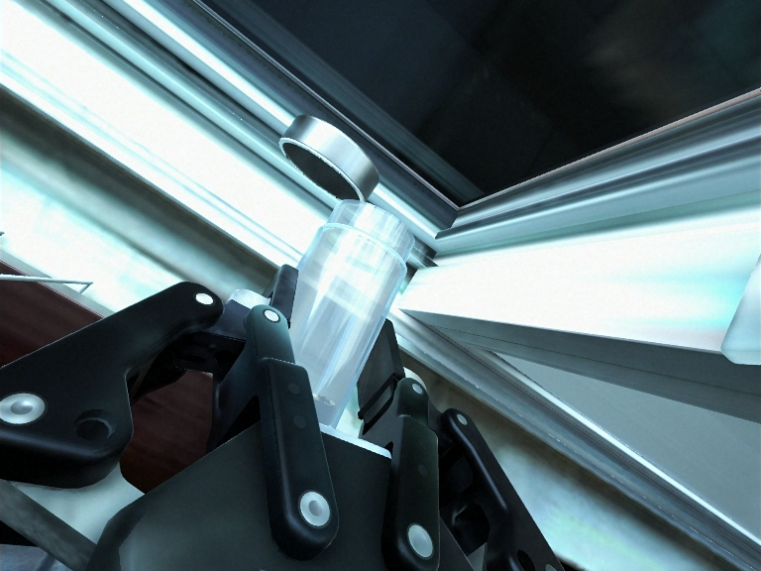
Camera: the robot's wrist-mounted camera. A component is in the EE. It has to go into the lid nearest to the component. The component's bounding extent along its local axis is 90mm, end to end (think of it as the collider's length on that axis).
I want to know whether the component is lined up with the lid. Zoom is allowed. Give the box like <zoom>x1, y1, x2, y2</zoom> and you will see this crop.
<zoom>200, 10, 580, 390</zoom>
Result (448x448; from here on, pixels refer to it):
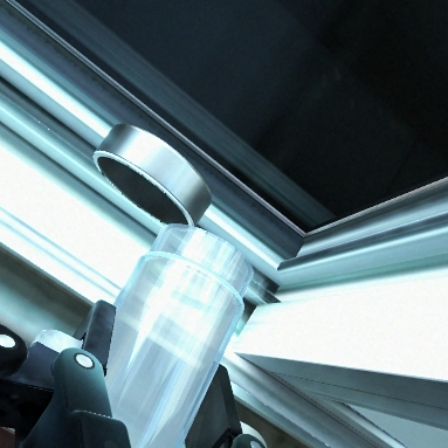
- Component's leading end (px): [206, 254]
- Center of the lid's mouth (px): [143, 194]
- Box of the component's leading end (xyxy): [159, 223, 253, 282]
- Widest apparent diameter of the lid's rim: 113 px
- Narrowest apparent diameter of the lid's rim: 27 px
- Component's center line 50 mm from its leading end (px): [147, 375]
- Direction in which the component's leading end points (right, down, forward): [0.41, -0.87, 0.27]
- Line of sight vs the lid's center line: 76 deg
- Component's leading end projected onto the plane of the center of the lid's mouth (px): [213, 243]

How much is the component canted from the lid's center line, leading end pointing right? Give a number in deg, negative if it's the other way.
-6

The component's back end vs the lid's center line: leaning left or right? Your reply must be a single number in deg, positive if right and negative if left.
6

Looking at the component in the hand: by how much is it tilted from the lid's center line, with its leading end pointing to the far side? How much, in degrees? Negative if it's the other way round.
11
